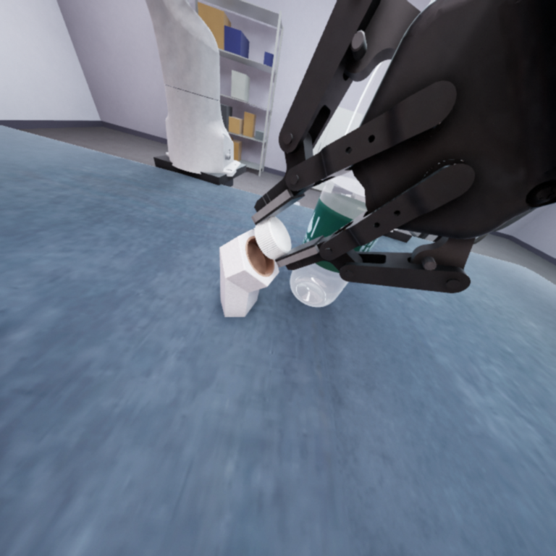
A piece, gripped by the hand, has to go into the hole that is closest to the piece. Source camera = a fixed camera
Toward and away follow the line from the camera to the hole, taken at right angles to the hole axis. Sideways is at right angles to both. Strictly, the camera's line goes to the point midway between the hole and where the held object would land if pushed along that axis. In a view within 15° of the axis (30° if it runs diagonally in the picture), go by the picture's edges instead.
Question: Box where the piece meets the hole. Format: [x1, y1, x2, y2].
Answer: [190, 190, 290, 290]
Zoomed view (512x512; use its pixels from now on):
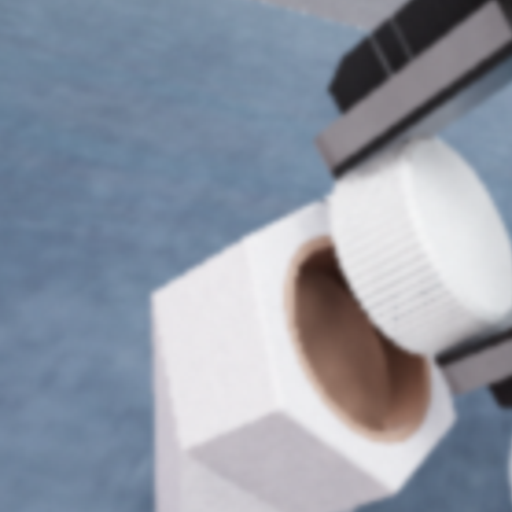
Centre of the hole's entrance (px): (364, 339)
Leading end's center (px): (395, 264)
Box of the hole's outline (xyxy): [293, 247, 424, 432]
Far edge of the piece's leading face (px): (434, 248)
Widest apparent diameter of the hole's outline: 198 px
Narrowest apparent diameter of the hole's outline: 111 px
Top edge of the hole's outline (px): (320, 248)
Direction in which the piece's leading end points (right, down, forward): [-0.81, 0.31, 0.49]
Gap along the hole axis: 11.8 mm
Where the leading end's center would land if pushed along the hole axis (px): (341, 292)
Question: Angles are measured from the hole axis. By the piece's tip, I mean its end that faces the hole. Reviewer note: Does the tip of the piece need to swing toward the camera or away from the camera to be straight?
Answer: The tip needs to swing 2.7° away from the camera.
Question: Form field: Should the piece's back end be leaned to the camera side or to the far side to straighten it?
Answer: The back end should be leaned 2.7° to the camera side.
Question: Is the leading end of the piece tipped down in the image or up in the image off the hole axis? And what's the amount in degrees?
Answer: Down, 0.8°
